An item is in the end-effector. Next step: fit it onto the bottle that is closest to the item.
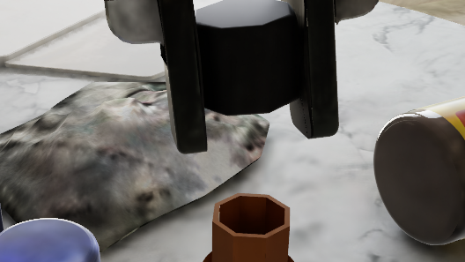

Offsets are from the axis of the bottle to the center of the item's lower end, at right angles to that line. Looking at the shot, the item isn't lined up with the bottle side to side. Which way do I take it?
Right
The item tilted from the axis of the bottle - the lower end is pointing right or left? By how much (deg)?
right, 5°
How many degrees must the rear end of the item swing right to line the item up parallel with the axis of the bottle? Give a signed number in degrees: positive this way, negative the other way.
5
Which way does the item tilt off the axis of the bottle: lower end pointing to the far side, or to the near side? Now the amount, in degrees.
near side, 4°
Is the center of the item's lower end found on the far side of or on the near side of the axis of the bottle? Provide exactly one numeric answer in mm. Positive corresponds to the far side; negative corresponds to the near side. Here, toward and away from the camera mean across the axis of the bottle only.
-2.0
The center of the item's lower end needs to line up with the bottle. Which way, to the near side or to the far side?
far side
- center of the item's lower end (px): [247, 96]
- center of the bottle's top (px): [251, 214]
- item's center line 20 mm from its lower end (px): [242, 17]
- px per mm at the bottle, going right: 3.7
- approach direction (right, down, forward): [0.01, 0.86, 0.51]
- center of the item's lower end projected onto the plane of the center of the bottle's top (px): [243, 218]
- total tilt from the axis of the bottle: 7°
